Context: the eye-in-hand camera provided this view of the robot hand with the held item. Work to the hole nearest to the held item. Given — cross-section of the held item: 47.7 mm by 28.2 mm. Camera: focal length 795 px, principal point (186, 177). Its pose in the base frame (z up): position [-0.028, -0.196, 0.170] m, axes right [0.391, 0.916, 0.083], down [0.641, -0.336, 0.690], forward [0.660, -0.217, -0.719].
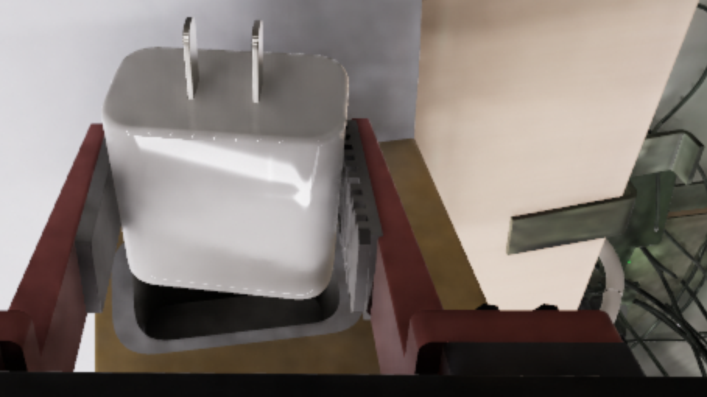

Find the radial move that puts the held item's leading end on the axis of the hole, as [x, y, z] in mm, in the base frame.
[0.0, 0.1, -3.5]
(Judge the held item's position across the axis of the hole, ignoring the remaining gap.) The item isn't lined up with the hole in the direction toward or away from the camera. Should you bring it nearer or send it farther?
Farther
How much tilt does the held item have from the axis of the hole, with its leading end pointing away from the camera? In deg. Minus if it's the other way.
0
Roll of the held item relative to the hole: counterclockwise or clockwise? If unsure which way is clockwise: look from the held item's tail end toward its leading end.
Clockwise
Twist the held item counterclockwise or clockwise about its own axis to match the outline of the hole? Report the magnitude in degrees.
Counterclockwise, 15°
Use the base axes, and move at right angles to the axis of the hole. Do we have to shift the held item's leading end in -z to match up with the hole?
Yes
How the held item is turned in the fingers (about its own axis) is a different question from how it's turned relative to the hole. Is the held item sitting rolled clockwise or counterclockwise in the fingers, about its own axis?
Clockwise
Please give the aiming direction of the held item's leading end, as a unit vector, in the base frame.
[0.94, -0.33, 0.01]
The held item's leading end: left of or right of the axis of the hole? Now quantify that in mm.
Right, 0.2 mm
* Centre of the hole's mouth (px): (233, 279)
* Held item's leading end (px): (232, 250)
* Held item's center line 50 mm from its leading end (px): (225, 82)
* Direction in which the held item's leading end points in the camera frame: [0.07, 0.72, 0.69]
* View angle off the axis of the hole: 38°
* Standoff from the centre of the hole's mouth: 15.5 mm
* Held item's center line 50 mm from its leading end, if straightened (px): (222, 84)
